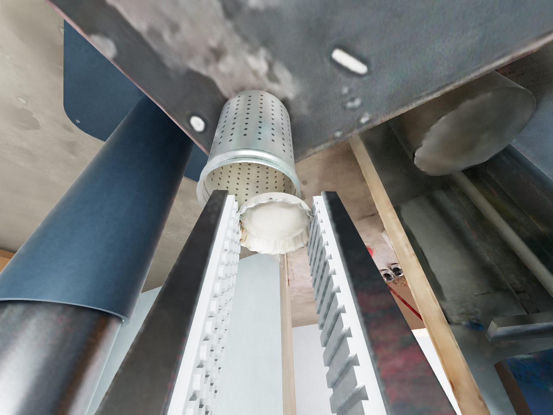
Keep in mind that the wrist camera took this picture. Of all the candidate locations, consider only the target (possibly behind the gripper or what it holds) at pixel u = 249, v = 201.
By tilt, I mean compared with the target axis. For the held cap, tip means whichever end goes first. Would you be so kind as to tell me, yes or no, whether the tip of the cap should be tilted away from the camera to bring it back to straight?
No

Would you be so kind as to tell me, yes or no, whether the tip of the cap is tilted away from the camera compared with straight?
Yes

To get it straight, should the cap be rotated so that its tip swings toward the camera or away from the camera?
Toward the camera

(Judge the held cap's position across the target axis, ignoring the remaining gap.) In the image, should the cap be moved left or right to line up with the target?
Left

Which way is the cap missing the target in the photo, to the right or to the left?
It's missing it to the right.

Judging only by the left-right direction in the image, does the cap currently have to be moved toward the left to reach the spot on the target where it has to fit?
Yes
